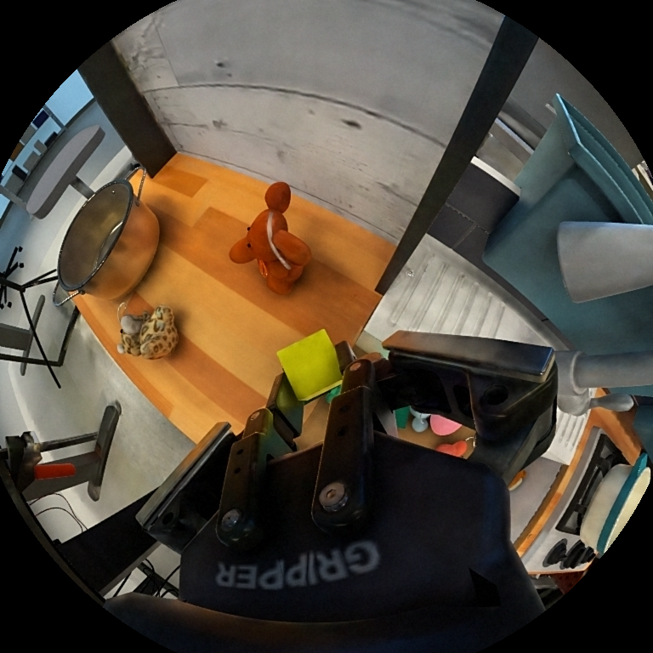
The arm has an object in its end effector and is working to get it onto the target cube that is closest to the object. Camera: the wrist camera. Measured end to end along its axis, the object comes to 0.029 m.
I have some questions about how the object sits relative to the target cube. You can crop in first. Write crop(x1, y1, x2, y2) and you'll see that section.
crop(250, 300, 370, 420)
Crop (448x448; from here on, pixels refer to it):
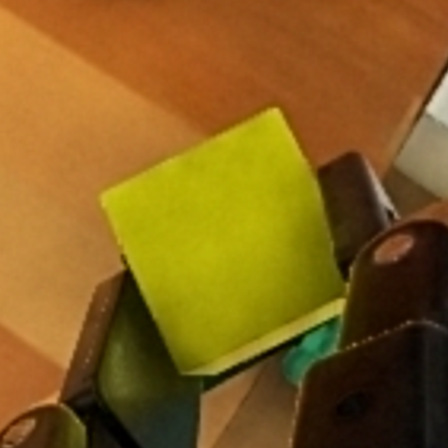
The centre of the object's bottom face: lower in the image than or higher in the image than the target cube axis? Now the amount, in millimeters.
4.2 mm higher
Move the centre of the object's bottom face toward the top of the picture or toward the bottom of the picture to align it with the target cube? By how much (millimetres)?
4.2 mm down
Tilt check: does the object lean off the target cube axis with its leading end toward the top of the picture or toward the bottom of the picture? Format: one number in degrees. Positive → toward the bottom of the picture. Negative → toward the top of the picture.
7
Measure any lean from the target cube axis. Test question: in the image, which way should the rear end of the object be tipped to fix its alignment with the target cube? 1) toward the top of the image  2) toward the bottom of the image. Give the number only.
2
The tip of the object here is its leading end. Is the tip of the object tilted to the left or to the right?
The tip is tilted to the right.
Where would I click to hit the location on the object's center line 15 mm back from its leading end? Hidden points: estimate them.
(241, 252)
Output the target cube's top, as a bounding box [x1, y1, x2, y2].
[117, 174, 341, 397]
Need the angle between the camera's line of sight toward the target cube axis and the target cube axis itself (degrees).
5
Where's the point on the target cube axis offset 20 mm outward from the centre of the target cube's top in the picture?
(218, 290)
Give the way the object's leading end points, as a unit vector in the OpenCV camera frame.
[0.08, 0.29, 0.95]
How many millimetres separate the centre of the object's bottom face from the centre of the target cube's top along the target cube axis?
Hard to tell when looking along the axis: probably 0 to 16 mm. A look from the side would help.
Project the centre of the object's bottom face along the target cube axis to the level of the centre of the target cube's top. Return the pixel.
(254, 263)
